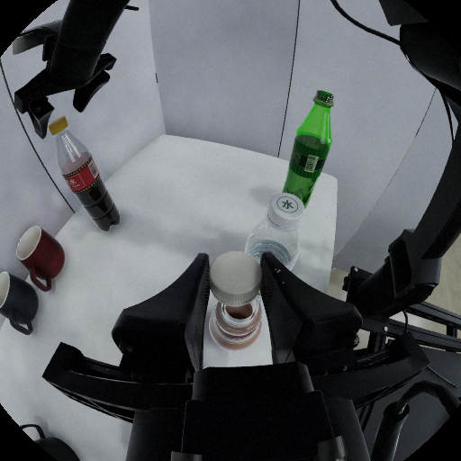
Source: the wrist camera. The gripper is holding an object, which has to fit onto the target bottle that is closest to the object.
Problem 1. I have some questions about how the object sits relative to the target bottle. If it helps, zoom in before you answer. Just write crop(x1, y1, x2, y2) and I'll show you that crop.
crop(170, 240, 280, 350)
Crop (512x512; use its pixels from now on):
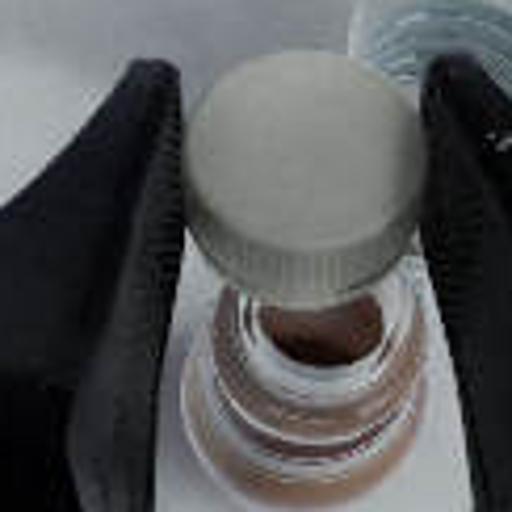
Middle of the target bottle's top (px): [326, 296]
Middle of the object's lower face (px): [302, 205]
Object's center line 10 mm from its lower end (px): [303, 165]
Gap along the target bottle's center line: 10.8 mm
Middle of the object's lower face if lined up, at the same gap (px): [331, 276]
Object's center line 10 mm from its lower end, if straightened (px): [304, 177]
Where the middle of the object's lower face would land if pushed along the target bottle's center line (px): [299, 230]
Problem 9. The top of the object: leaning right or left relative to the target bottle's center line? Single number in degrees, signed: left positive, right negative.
2
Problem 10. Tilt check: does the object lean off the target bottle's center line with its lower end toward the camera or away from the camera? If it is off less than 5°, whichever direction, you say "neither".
Toward
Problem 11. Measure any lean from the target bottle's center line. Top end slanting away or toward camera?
away
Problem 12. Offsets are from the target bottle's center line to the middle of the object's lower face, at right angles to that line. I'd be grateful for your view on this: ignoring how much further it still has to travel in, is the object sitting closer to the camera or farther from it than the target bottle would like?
farther
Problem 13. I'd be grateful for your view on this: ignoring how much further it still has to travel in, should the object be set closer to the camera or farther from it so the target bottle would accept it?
closer
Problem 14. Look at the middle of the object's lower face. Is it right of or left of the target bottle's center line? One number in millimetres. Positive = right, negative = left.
-5.3
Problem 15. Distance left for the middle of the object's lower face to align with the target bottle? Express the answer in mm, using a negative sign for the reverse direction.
-5.3
